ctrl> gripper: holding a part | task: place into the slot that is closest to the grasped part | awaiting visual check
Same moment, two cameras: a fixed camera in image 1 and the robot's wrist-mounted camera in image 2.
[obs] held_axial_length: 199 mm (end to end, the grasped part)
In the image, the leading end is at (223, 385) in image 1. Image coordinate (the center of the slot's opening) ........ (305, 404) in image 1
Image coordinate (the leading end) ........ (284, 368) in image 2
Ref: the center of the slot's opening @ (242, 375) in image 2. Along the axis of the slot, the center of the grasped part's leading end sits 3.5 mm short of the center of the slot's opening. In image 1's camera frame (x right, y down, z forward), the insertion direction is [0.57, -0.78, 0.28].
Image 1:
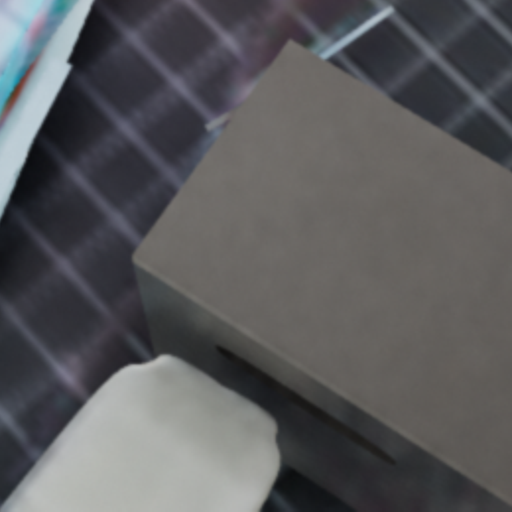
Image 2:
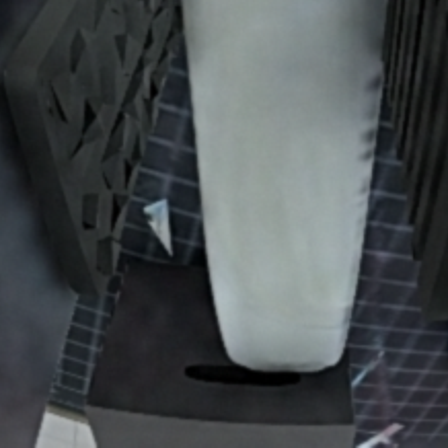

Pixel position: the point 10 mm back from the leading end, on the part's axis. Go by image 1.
(177, 447)
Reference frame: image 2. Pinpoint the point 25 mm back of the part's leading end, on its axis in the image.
(285, 323)
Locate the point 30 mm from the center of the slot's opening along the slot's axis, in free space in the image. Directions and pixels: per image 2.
(240, 291)
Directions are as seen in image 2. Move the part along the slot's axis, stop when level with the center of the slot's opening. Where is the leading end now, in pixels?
(284, 377)
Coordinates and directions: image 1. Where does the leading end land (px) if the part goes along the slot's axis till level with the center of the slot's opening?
(239, 362)
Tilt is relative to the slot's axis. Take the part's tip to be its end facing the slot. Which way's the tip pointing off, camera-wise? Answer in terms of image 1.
Away from the camera.
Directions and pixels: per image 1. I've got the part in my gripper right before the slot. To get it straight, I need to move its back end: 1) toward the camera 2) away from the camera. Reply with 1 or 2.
2
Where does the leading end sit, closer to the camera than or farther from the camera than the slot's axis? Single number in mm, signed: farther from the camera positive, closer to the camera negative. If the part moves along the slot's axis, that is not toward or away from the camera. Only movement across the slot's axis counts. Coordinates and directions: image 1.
+1.5
